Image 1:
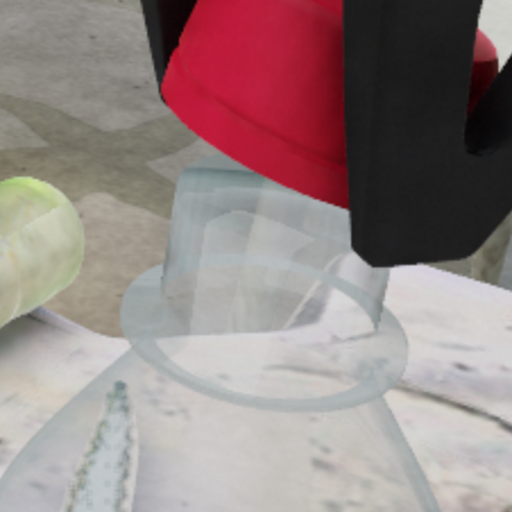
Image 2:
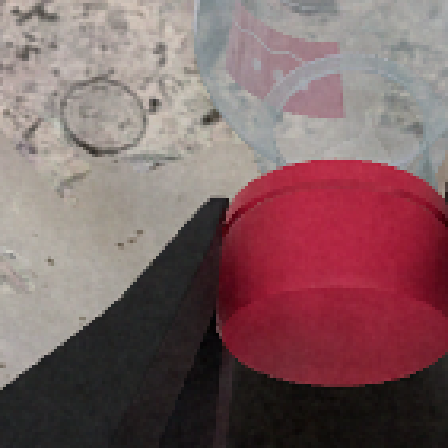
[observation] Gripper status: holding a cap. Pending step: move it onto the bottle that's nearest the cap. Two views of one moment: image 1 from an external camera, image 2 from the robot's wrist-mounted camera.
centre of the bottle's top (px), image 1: (289, 200)
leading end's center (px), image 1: (298, 143)
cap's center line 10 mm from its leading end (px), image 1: (337, 60)
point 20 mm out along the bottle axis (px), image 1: (321, 33)
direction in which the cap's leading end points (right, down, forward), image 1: [-0.40, 0.86, 0.32]
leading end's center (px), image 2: (338, 229)
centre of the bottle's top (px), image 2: (357, 203)
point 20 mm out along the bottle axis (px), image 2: (367, 298)
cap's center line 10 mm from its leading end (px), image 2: (338, 290)
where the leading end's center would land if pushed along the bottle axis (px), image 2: (335, 189)
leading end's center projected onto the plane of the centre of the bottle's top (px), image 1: (284, 217)

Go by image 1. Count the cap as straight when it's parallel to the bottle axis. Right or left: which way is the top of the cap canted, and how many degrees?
Right, 14 degrees

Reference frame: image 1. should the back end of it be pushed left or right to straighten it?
left

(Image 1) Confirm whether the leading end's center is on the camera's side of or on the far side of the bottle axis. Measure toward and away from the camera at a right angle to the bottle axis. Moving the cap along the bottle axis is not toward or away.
camera's side

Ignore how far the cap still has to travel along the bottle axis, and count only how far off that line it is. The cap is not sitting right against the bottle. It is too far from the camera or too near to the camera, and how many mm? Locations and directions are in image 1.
Too near to the camera, by 4 mm.

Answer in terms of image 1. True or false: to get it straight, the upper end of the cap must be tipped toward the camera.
True

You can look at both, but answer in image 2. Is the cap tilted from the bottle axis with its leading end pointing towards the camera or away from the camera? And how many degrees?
15 degrees towards

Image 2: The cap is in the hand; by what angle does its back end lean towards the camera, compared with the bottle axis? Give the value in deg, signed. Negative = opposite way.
-15
